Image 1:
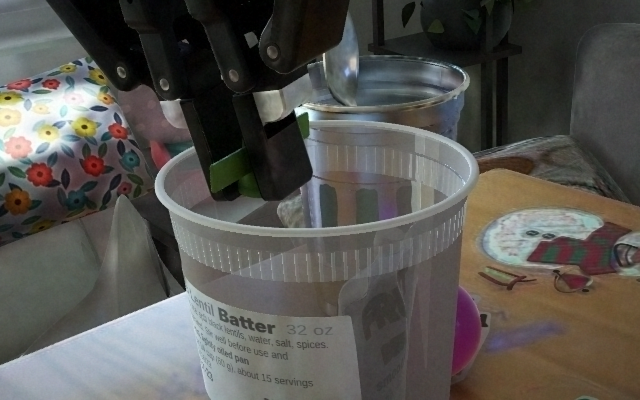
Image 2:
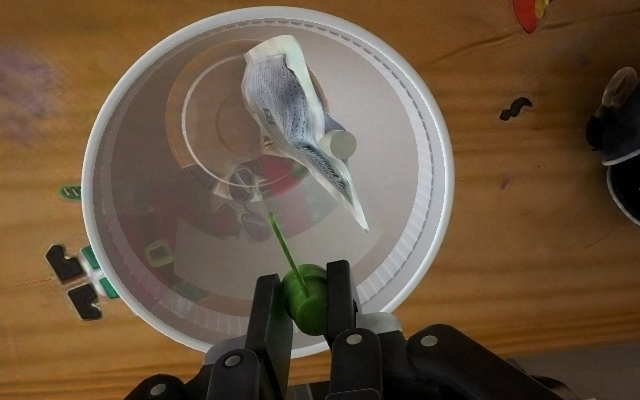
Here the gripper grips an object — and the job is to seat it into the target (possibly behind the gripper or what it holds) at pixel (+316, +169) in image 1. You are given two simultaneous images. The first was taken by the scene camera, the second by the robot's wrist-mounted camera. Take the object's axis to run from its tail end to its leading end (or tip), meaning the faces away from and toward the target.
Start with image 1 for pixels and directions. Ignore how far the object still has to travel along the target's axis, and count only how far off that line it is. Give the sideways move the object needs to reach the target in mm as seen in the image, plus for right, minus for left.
+18 mm
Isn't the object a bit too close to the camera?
Yes
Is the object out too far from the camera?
No
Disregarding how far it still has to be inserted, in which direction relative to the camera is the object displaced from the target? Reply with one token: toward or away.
toward
